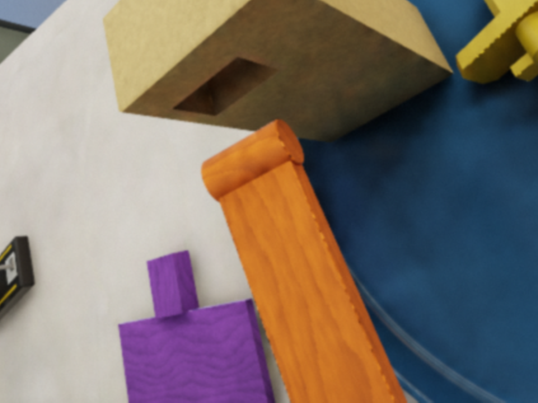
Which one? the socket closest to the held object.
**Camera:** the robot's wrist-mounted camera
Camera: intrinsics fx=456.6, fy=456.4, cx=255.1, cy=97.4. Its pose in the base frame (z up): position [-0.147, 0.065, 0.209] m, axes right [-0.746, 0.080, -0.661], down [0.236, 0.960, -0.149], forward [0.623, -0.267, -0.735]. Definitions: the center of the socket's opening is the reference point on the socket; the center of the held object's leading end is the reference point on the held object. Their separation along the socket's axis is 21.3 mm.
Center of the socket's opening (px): (225, 89)
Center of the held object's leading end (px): (243, 140)
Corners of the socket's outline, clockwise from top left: (172, 108), (237, 56), (279, 69), (215, 116)
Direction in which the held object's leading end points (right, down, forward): [-0.36, -0.85, 0.38]
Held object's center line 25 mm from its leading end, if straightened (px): (268, 225)
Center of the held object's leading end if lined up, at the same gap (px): (243, 149)

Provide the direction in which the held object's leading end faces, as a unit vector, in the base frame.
[0.31, -0.95, 0.08]

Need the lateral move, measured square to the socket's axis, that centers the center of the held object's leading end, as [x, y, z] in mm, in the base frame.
[5.2, 1.5, -5.4]

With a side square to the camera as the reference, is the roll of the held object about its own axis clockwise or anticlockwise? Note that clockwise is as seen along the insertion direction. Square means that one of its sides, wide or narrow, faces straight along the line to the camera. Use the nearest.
Anticlockwise

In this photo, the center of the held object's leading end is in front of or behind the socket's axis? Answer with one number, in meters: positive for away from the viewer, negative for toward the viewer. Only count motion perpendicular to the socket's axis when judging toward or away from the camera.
-0.0076

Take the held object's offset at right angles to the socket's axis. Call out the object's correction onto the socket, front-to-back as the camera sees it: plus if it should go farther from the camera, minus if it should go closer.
+7.6 mm

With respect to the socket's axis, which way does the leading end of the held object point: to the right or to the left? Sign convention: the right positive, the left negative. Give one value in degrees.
-5

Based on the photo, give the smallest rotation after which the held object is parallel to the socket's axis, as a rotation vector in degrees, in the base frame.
[5, 1, -2]

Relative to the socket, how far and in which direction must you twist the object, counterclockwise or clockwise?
Twist it 13° counterclockwise.

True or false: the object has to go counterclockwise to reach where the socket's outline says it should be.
True.

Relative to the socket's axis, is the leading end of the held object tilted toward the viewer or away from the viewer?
Toward
